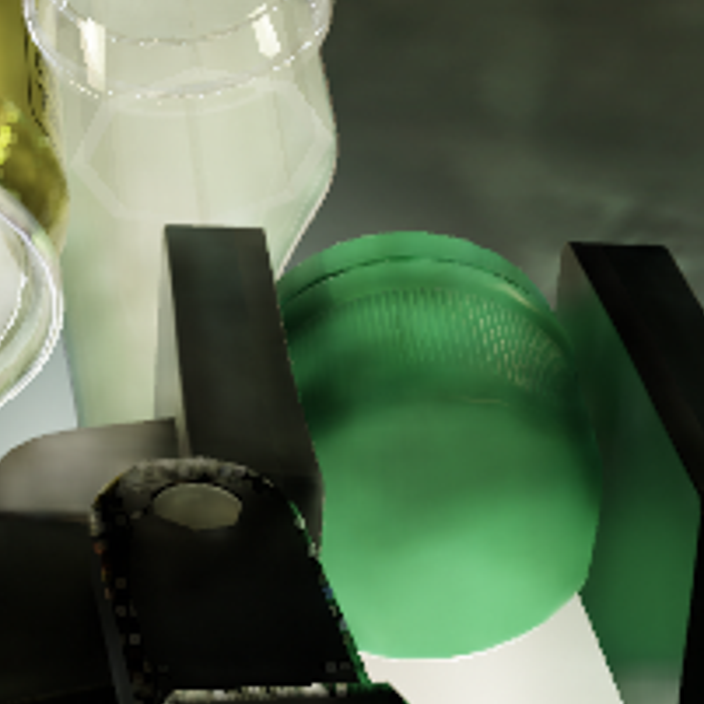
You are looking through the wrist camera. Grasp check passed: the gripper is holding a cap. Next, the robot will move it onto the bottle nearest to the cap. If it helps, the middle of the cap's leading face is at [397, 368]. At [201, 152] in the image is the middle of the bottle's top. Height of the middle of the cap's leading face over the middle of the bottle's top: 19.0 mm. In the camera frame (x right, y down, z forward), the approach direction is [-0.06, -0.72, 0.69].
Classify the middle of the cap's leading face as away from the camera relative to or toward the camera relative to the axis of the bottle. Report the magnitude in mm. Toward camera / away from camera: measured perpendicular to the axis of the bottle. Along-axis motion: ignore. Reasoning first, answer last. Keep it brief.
Leading end at [397, 368], bottle at [201, 152]
Gap along the axis ≈ 19.0 mm
Pushed straight on, it lands at [358, 168]
Its miss has a component of 40.2 px away from the camera
Scale that way ≈ 7.57 px/mm
Offset = 40.2 / 7.57 = 5.3 mm
Final answer: 5.3 mm away
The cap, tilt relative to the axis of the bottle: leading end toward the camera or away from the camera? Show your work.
If it were straight, the cap would be seen about 58° from end-on
It's seen about 38° from end-on
Its tail end leans 58 - 38 = 20° toward the camera, so its leading end points away from the camera
Final answer: away
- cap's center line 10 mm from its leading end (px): [414, 454]
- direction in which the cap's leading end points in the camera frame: [0.01, -0.44, 0.90]
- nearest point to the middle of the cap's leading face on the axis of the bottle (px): [228, 354]
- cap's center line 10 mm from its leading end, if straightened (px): [419, 486]
